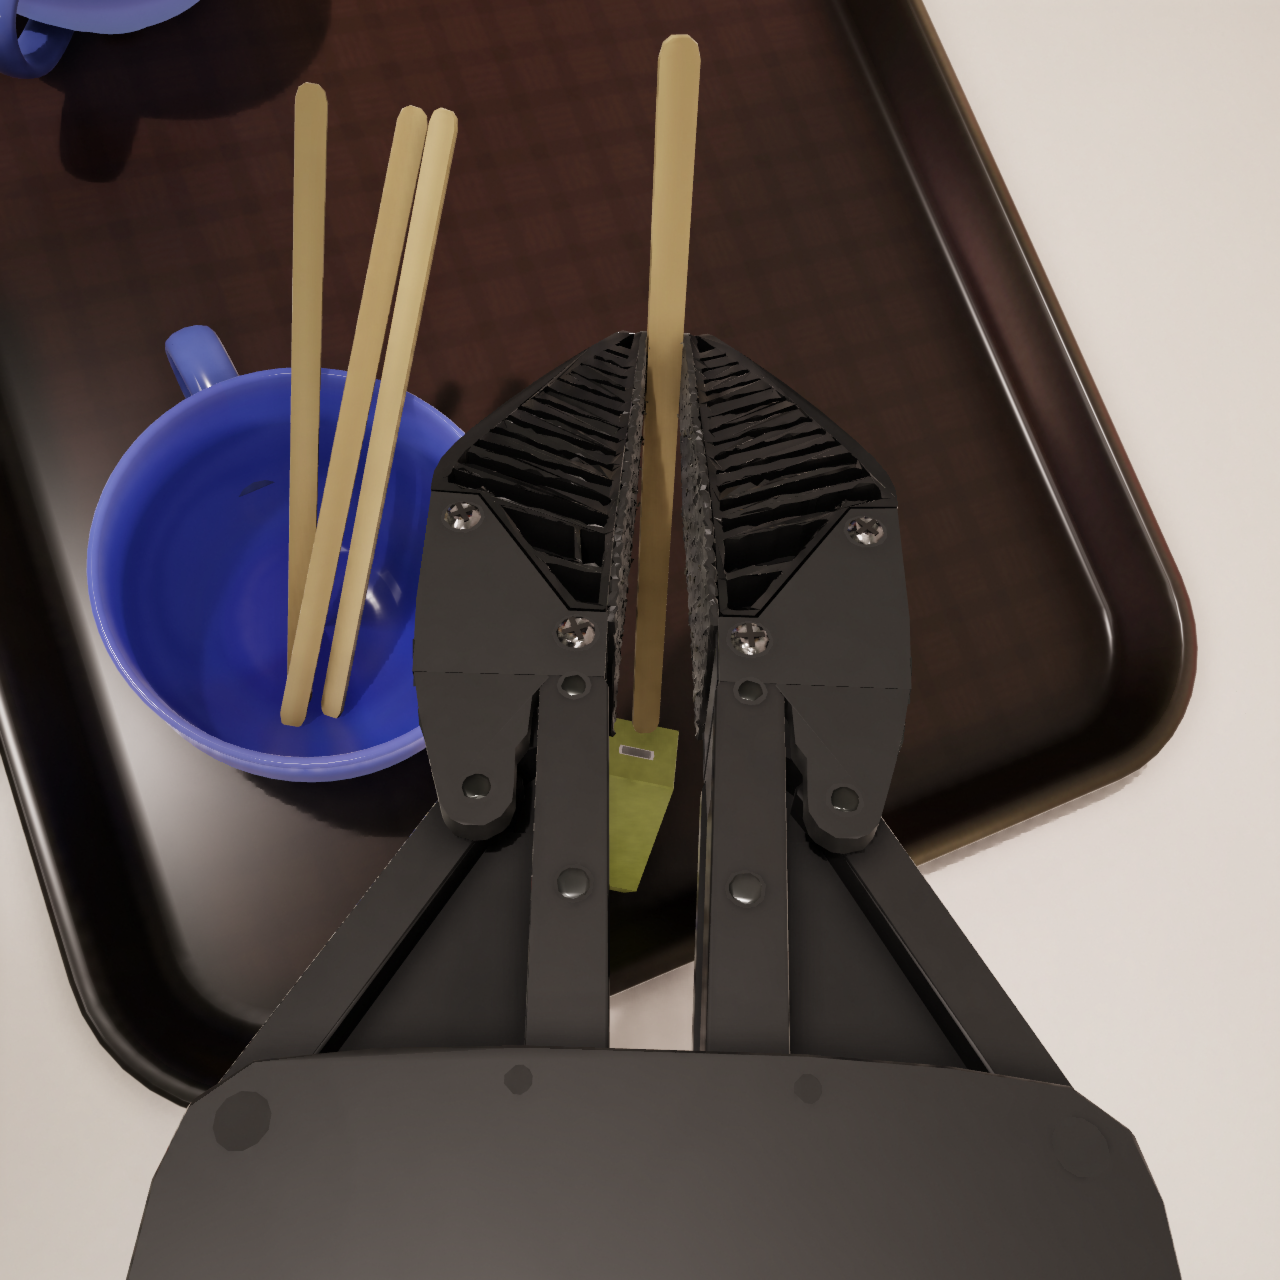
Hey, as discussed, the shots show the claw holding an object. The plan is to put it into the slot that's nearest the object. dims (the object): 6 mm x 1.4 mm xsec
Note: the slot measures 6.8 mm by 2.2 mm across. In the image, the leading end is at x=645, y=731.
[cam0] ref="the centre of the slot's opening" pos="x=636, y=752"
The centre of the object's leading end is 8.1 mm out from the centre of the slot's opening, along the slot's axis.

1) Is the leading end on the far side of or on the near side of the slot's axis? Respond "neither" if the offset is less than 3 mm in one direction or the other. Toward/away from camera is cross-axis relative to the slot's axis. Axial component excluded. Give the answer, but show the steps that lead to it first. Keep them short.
Leading end at x=645, y=731, slot at x=636, y=752
Gap along the axis ≈ 8.1 mm
Pushed straight in, it lands at x=637, y=753
Its miss has a component of 1.0 px to the near side
Scale that way ≈ 3.41 px/mm
Offset = 1.0 / 3.41 = 0.3 mm
Answer: neither

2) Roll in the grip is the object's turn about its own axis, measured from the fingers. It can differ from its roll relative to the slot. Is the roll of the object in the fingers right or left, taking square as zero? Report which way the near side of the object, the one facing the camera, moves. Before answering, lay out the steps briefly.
Across its leading end, its midline runs from x=633, y=732 to x=656, y=730
Square in the fingers, that would run from x=633, y=730 to x=656, y=731
So it's rolled about 10° right
Answer: Right

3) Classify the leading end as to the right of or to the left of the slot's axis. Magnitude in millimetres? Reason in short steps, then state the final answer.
Leading end at x=645, y=731, slot at x=636, y=752
Gap along the axis ≈ 8.1 mm
Pushed straight in, it lands at x=637, y=753
Its miss has a component of 1.7 px right
Scale that way ≈ 4.46 px/mm
Offset = 1.7 / 4.46 = 0.4 mm
Answer: 0.4 mm right

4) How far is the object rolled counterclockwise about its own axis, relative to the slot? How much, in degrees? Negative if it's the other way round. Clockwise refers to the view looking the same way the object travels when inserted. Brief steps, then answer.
Across its leading end, its midline runs from x=633, y=732 to x=656, y=730
Matched to the slot, that would run from x=633, y=730 to x=656, y=732
So it's rolled about 14° counterclockwise
Answer: 14
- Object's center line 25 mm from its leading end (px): x=649, y=648
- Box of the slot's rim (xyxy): [621, 745, 651, 759]
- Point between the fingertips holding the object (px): x=663, y=349
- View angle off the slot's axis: 40 degrees
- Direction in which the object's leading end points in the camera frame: [-0.03, 0.73, 0.68]
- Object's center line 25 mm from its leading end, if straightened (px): x=669, y=653
